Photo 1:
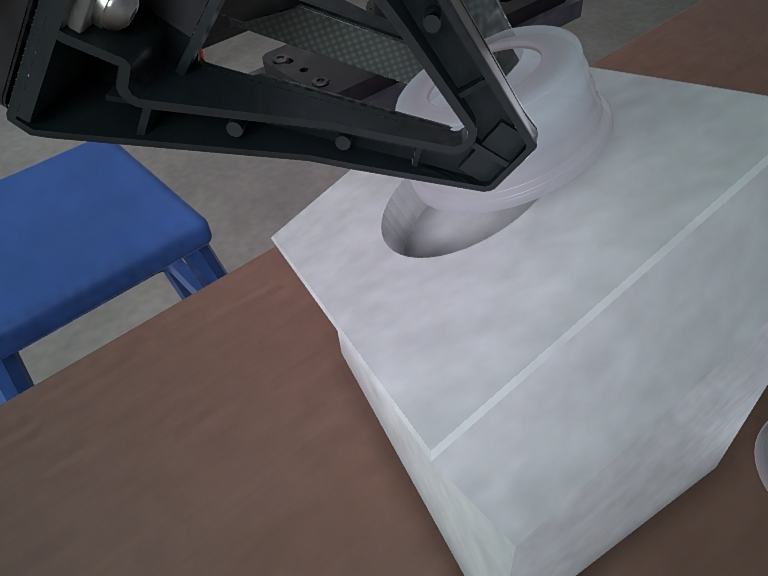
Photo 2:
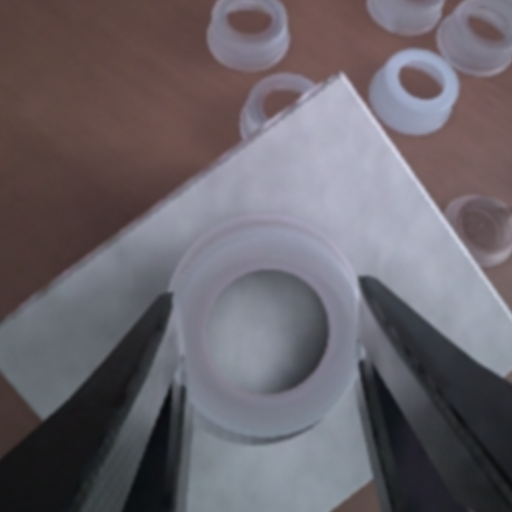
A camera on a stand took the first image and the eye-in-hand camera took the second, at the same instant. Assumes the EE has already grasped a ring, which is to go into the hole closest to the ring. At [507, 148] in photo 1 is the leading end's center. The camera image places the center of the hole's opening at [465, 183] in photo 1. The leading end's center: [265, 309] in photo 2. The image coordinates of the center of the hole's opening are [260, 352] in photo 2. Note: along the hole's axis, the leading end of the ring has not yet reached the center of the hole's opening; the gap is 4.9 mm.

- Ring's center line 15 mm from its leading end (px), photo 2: [267, 328]

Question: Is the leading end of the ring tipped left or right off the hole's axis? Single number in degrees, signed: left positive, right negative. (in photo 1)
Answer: +8.4

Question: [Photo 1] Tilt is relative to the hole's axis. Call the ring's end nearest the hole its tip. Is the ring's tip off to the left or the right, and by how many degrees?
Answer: The left, 8.4°
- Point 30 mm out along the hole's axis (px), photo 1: [400, 77]
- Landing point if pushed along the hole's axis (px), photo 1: [516, 165]
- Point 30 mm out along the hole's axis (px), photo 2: [268, 434]
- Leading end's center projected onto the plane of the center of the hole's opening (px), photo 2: [263, 301]

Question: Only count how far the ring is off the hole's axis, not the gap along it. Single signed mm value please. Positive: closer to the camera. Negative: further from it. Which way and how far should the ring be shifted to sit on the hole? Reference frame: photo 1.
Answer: -5

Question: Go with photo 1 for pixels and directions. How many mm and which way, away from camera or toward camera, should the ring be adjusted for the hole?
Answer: 5 mm away from the camera.

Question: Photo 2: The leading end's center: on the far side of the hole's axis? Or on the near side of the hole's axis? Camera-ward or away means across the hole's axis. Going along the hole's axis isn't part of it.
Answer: Near side
